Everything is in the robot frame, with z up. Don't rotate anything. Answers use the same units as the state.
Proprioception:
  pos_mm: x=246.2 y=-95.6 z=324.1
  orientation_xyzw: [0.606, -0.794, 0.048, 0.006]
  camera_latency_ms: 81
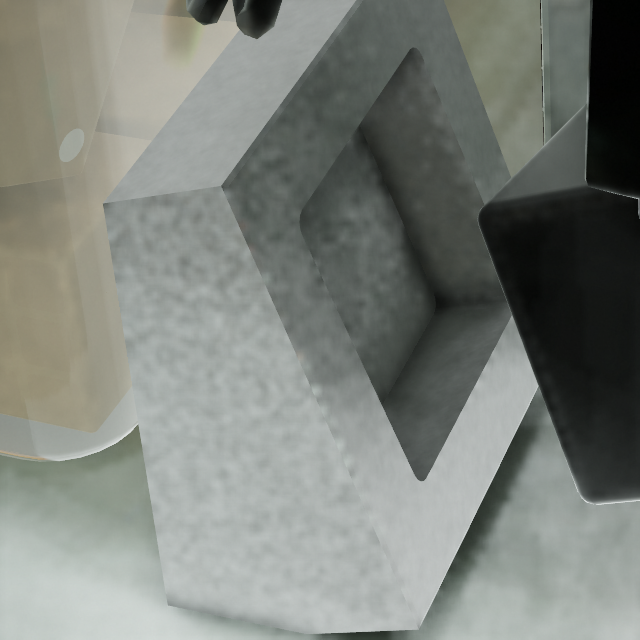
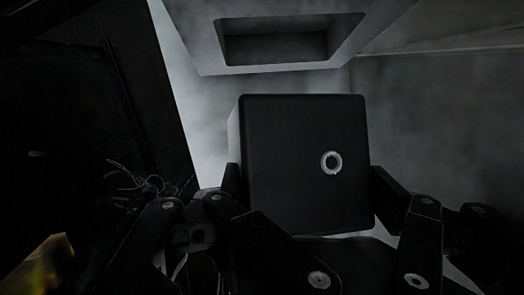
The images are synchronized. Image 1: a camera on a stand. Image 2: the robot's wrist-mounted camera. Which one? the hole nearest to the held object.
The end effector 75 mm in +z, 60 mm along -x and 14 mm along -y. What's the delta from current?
x=-60.0 y=-14.0 z=75.0
